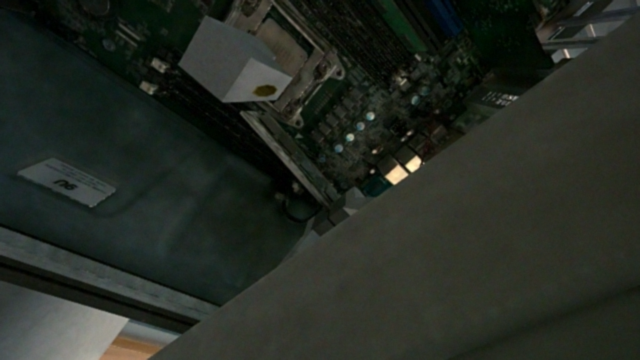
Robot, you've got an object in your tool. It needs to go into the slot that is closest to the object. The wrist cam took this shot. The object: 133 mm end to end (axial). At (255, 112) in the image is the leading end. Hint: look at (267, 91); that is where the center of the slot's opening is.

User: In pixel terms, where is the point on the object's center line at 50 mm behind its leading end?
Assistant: (321, 186)

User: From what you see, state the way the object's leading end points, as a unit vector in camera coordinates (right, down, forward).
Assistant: [-0.66, -0.75, -0.12]

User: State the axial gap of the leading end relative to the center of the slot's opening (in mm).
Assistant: 4.3 mm

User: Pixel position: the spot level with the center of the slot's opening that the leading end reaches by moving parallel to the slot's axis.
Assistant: (249, 106)

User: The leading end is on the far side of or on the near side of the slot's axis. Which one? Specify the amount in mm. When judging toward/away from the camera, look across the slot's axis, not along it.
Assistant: Near side, 8.5 mm

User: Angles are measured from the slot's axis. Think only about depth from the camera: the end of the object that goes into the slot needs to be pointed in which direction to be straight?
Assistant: Toward the camera

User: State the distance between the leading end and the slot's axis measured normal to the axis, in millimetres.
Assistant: 14.8 mm
